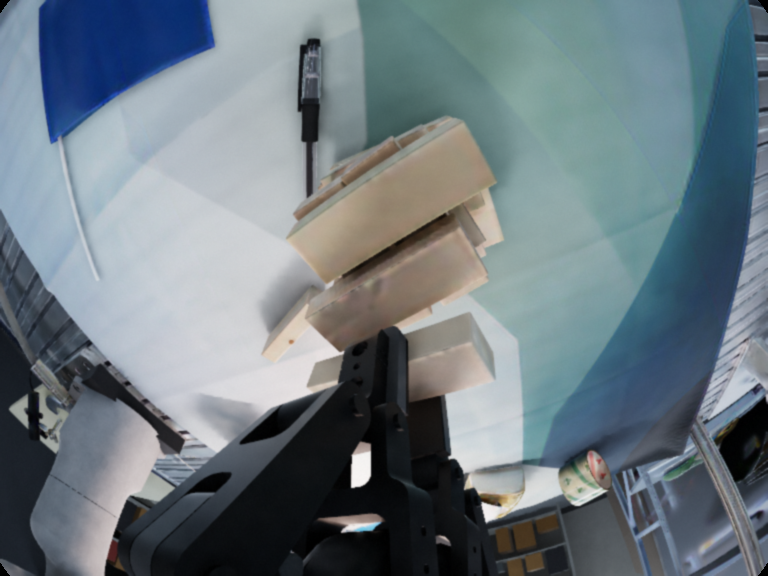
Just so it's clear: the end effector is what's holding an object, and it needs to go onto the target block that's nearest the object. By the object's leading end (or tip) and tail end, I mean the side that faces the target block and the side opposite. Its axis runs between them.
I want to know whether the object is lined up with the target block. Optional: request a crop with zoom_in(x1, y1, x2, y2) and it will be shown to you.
zoom_in(280, 170, 610, 500)
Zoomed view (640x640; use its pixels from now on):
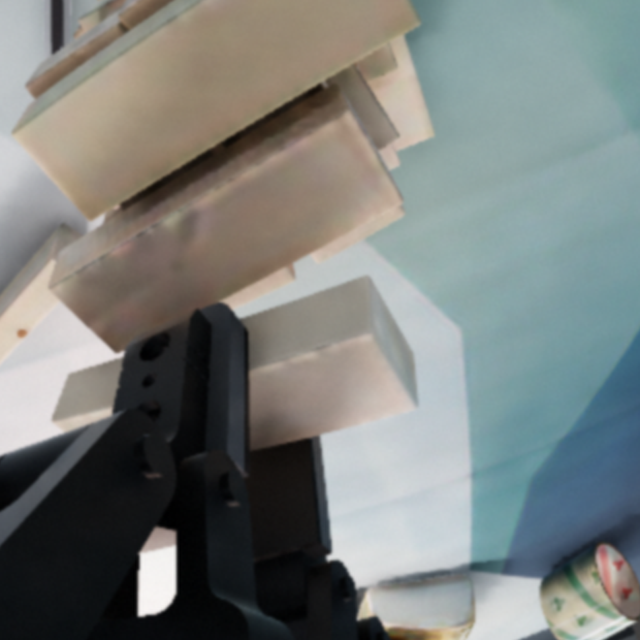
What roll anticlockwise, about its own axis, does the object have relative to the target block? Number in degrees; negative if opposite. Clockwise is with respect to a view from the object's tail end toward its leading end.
-2
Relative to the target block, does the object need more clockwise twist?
No.
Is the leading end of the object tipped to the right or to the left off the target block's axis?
Right
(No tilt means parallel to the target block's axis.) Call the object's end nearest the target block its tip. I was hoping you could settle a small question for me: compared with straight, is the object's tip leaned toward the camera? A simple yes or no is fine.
Yes
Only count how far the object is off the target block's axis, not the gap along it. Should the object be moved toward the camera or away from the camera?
toward the camera
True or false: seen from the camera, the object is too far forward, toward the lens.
False
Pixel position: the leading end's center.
(229, 366)
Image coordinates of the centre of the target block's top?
(218, 248)
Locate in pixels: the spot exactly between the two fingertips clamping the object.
(232, 400)
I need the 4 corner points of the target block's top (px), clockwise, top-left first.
(43, 288), (350, 105), (408, 203), (116, 357)
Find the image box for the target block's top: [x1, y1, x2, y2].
[43, 105, 408, 357]
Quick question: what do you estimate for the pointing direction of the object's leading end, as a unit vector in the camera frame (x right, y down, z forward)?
[0.16, -0.61, 0.78]
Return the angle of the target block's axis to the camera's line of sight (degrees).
35 degrees
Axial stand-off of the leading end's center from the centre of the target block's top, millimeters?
11 mm
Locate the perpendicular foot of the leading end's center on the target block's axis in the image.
(219, 281)
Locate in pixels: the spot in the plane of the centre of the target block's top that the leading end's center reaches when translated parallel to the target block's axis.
(228, 333)
